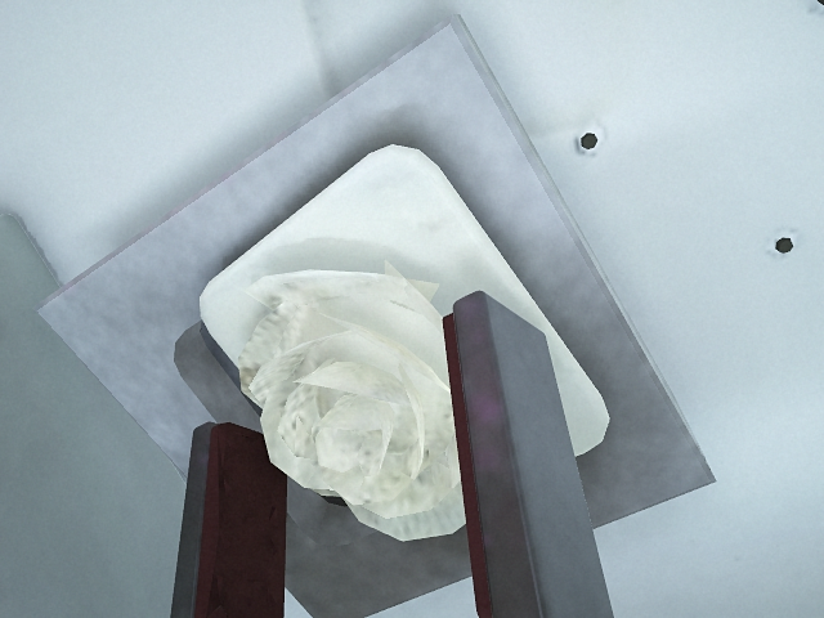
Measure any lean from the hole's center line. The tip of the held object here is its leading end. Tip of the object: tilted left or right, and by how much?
Right by 10°
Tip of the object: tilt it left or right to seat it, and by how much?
Left by 10°
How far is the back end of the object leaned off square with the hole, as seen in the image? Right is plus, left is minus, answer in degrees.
-10°
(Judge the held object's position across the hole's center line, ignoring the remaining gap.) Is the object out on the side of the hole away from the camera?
No
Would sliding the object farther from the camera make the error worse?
No
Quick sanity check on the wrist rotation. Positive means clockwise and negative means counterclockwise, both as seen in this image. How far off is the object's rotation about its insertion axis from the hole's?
-4°
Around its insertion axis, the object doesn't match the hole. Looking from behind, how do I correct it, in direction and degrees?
Clockwise by 4°
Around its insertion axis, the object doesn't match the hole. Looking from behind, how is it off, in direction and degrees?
Counter-clockwise by 4°
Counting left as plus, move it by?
4.5 mm
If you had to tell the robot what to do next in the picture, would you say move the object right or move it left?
I'd say move it left.
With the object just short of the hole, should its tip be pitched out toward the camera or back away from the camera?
Back away from the camera
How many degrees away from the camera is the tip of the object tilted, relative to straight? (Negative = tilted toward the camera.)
-9°
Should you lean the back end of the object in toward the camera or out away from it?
toward
